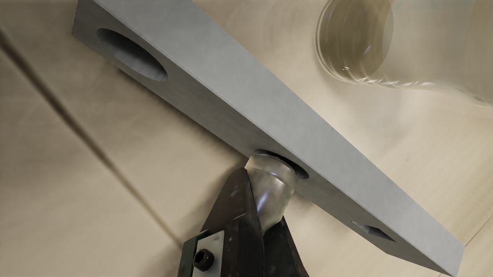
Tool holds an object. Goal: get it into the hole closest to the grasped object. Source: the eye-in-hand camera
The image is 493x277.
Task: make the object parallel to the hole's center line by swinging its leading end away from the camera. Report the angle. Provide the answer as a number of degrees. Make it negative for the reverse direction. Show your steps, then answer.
If it were straight, the object would be seen about 76° from end-on
It's seen about 68° from end-on
Its back end leans 76 - 68 = 8° closer to the camera, so its leading end points farther from the camera
=> -8
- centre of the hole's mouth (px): (281, 164)
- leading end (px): (275, 166)
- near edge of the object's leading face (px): (279, 157)
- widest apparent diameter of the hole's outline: 61 px
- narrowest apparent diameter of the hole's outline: 15 px
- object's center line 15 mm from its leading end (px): (258, 199)
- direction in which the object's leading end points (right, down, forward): [0.45, -0.79, 0.41]
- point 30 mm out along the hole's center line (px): (246, 234)
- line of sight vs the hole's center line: 76°
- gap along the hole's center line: 1.7 mm
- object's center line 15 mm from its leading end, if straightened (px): (258, 200)
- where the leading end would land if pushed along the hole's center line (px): (277, 162)
